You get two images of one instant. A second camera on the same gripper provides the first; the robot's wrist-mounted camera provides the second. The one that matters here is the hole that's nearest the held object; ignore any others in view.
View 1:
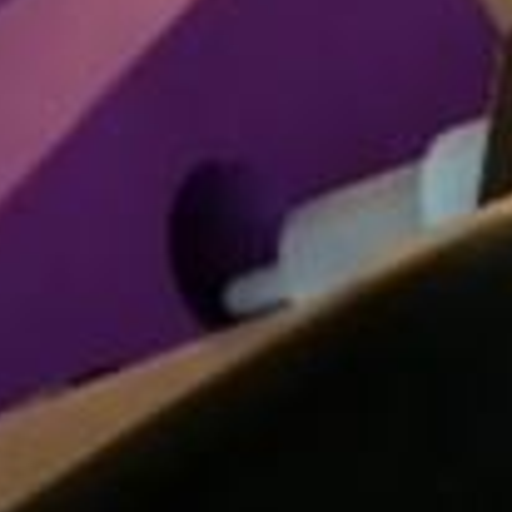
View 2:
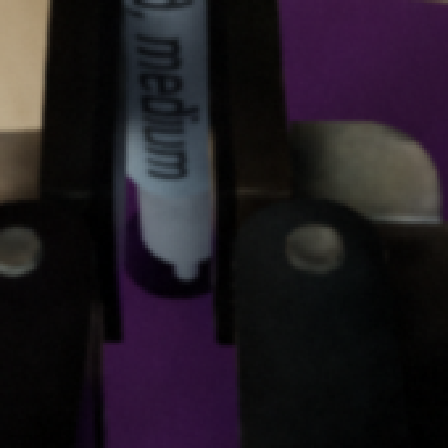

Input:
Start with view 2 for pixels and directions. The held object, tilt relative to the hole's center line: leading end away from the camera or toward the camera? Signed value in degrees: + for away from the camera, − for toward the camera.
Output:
-3

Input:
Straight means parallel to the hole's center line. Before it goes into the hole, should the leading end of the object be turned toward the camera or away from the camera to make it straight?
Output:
away

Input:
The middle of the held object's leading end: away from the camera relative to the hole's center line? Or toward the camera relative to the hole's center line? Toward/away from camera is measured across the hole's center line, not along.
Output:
toward

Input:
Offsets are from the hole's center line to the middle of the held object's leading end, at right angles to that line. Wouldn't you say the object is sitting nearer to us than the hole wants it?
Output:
Yes

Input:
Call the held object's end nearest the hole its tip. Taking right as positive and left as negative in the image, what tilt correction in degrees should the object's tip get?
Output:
2°
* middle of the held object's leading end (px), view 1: x=229, y=300
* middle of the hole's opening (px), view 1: x=237, y=249
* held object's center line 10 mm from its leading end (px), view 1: x=334, y=263
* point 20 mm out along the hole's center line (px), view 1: x=441, y=182
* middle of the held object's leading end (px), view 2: x=186, y=275
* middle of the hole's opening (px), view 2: x=179, y=246
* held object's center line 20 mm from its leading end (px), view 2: x=179, y=167
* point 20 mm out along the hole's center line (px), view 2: x=167, y=147
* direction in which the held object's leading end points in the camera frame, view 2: [0.11, 0.66, 0.75]
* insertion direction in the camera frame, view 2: [0.14, 0.61, 0.78]
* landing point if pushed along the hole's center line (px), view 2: x=187, y=276
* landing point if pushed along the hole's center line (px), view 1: x=226, y=301
